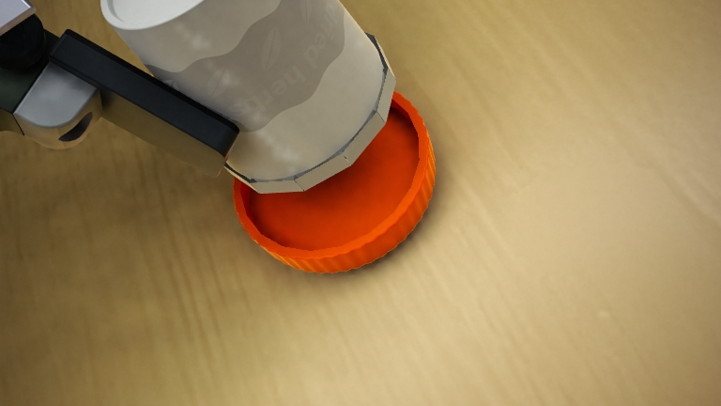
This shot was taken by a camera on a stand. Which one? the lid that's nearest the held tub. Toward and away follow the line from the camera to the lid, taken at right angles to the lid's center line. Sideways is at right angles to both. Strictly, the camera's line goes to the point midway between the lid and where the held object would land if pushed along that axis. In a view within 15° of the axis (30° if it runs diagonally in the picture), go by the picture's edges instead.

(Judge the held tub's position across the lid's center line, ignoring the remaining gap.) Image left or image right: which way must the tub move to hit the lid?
Image left
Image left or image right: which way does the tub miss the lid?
Image right
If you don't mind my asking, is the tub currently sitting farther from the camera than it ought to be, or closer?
farther
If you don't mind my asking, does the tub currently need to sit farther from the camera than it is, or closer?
closer
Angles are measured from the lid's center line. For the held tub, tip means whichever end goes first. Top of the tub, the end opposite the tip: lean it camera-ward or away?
Camera-ward
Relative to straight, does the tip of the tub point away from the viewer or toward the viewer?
toward
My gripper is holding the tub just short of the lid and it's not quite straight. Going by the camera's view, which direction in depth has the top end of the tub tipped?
Away from the camera
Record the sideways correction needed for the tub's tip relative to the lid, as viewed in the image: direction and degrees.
Left, 5°
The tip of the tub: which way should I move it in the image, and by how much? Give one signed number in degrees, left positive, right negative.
5°
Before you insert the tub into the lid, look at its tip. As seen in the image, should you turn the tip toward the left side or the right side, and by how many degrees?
The left side, 5 degrees
